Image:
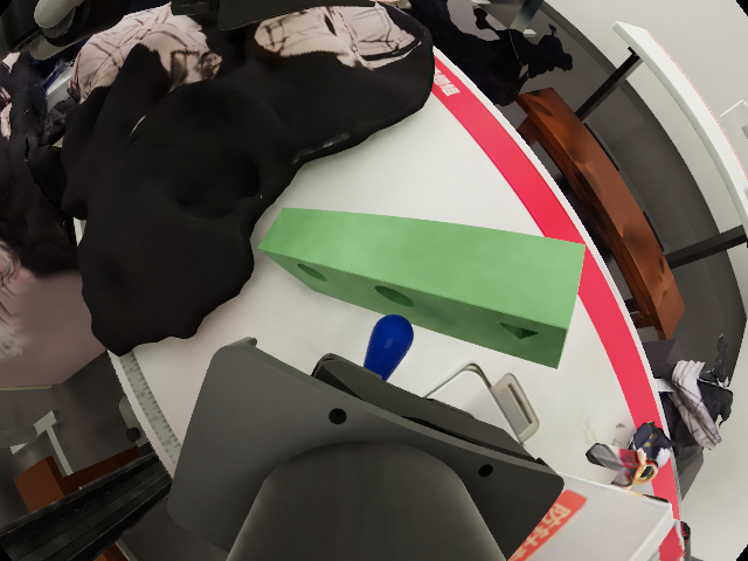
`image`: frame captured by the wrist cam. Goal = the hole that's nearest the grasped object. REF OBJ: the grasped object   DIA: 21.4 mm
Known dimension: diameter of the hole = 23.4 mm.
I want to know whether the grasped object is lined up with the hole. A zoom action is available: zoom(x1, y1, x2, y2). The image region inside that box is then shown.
zoom(310, 240, 460, 390)
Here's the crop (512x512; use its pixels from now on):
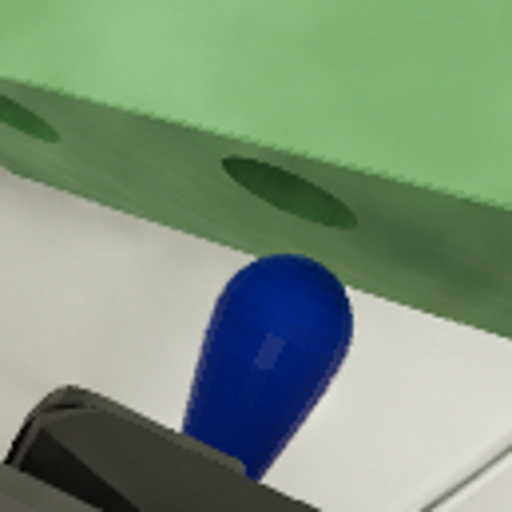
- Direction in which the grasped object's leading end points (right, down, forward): [0.41, -0.91, 0.02]
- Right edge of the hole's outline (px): (357, 225)
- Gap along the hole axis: 9.1 mm
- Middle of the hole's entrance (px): (289, 193)
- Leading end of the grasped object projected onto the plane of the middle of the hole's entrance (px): (338, 206)
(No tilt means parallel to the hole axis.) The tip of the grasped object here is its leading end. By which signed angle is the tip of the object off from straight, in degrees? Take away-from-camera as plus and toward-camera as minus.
-15°
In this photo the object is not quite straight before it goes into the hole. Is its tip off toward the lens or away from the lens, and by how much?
Toward the lens, 15°
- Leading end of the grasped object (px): (313, 259)
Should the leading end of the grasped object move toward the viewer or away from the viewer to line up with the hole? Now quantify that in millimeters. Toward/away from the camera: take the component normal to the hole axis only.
Hard to tell from this view: somewhere between 1.0 mm away and 12.0 mm away. I'd look again from closer, or from another side.
